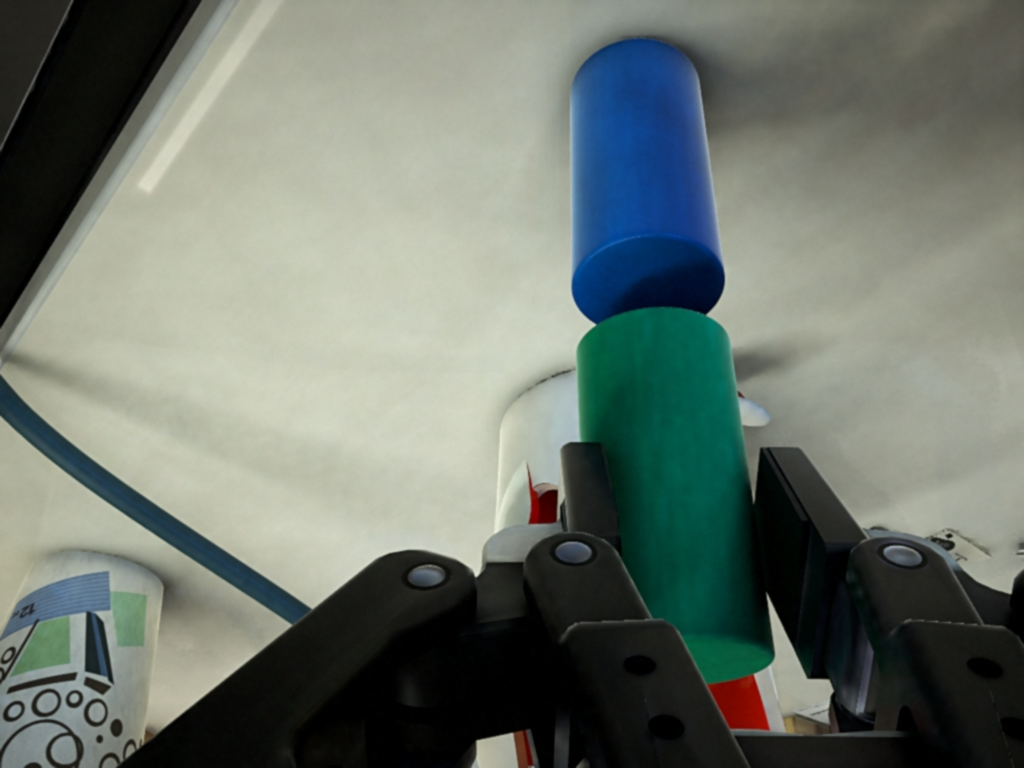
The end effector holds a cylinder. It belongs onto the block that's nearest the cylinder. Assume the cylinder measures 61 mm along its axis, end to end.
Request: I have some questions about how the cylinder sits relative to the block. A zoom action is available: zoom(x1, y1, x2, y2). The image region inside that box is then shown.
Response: zoom(400, 170, 950, 720)
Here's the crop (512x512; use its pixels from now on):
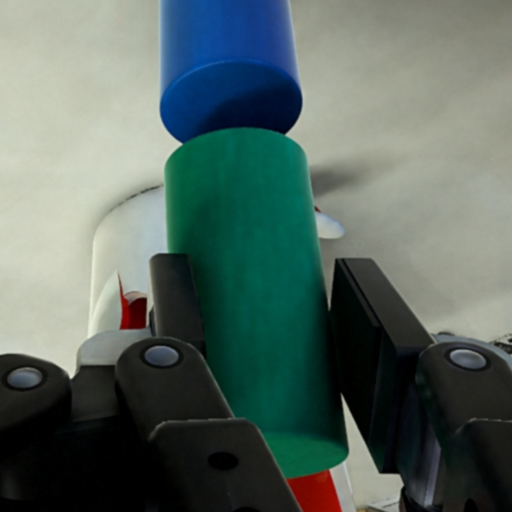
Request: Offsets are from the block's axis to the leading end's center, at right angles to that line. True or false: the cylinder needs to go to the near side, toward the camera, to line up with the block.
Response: True
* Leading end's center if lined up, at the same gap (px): [233, 147]
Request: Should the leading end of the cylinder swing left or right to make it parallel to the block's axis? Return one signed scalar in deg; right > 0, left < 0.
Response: 1.2
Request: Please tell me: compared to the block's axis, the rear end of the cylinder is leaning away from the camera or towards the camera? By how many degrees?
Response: Away, 5.7°
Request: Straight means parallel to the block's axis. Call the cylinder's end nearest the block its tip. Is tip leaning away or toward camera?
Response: toward
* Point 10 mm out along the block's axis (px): [233, 148]
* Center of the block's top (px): [230, 111]
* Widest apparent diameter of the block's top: 144 px
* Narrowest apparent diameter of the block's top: 95 px
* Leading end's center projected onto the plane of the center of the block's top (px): [232, 131]
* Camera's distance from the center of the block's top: 19.2 cm
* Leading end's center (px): [234, 167]
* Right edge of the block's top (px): [303, 105]
